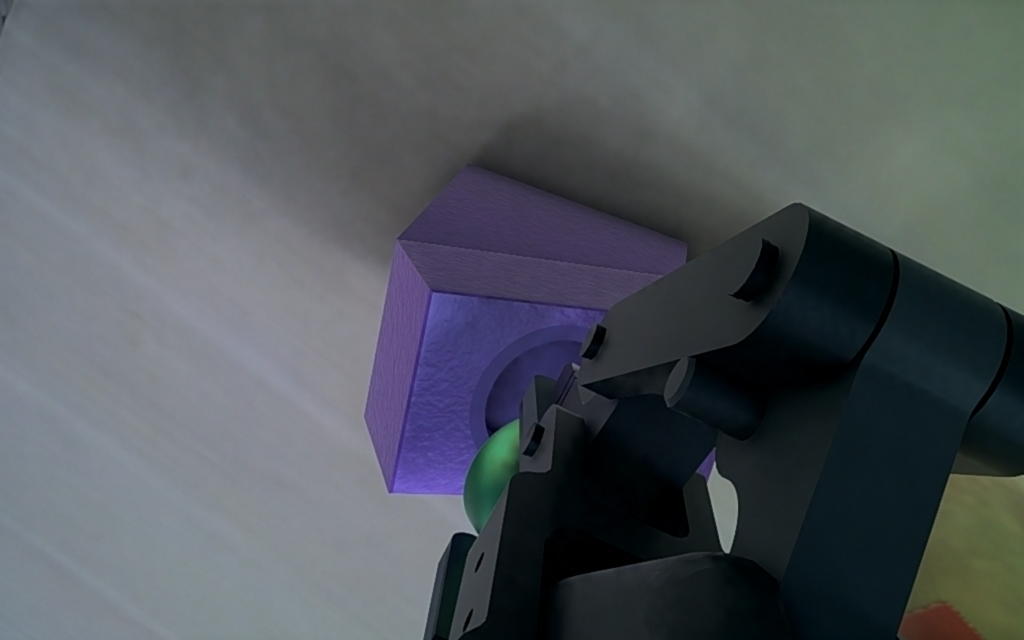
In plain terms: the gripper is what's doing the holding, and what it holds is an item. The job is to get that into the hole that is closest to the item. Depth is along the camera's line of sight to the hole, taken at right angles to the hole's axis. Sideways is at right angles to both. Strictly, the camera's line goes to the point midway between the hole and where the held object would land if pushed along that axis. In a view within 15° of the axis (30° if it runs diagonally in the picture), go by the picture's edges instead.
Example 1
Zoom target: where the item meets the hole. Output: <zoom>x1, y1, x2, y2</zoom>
<zoom>240, 150, 730, 640</zoom>
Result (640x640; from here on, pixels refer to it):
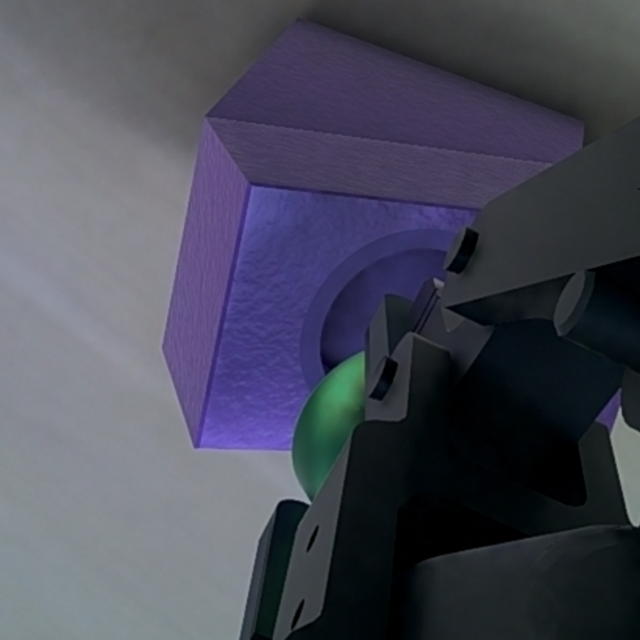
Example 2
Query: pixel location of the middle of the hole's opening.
(409, 334)
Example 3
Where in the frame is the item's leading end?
(382, 427)
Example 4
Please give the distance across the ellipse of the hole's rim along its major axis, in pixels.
187 px
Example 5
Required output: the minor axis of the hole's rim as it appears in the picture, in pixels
154 px
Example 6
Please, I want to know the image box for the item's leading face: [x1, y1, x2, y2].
[288, 338, 469, 510]
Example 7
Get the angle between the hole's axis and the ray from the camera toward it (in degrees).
35 degrees
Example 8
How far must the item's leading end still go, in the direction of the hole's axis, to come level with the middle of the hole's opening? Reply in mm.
25.2 mm
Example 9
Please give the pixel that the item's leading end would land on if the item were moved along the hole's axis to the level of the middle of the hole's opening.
(336, 353)
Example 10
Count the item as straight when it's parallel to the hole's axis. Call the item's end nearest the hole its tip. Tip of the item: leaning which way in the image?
Left
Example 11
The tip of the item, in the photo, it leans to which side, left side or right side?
left
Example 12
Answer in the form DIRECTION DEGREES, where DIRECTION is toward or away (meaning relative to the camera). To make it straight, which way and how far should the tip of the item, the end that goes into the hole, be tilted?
away 4
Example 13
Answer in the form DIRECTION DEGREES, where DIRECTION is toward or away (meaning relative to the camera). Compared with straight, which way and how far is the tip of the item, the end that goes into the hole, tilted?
toward 4
